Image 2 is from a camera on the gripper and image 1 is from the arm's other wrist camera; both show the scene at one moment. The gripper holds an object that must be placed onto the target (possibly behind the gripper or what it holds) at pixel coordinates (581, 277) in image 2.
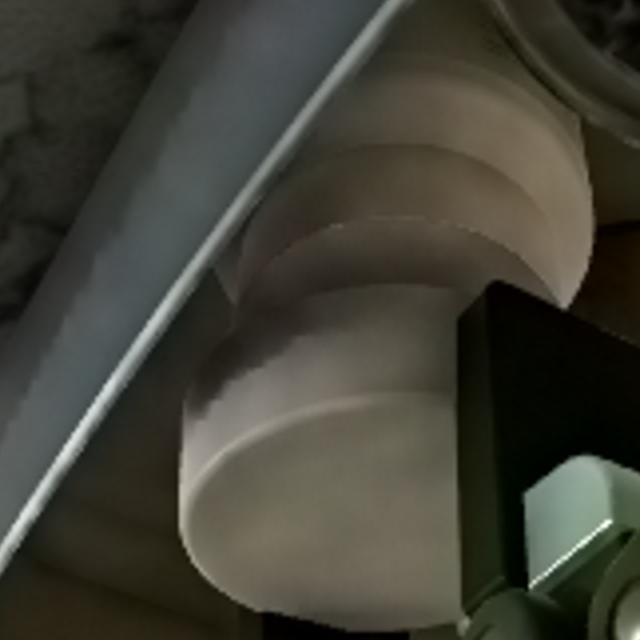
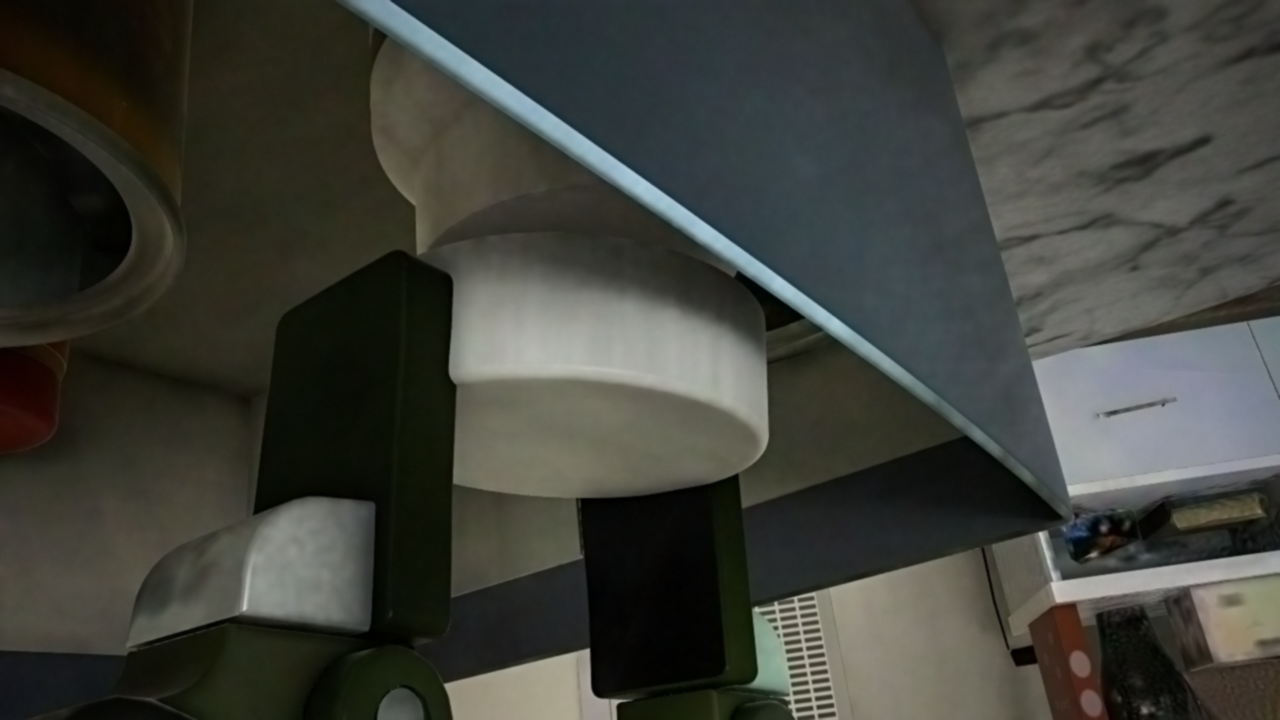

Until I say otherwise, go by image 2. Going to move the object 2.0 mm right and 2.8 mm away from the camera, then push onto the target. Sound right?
No. Tilt the object's tail end 7° right and 2° toward the camera, pivoting on its leading end. Then make that move, and guide it straight on.
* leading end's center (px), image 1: (382, 420)
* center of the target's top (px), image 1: (398, 354)
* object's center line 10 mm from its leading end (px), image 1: (387, 491)
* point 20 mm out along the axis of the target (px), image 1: (396, 480)
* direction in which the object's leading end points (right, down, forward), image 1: [-0.03, -0.83, 0.56]
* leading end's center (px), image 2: (570, 326)
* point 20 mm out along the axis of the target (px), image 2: (596, 422)
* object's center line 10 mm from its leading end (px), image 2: (566, 403)
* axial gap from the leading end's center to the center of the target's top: 8.2 mm
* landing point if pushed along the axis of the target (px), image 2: (564, 267)
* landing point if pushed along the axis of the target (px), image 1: (383, 371)
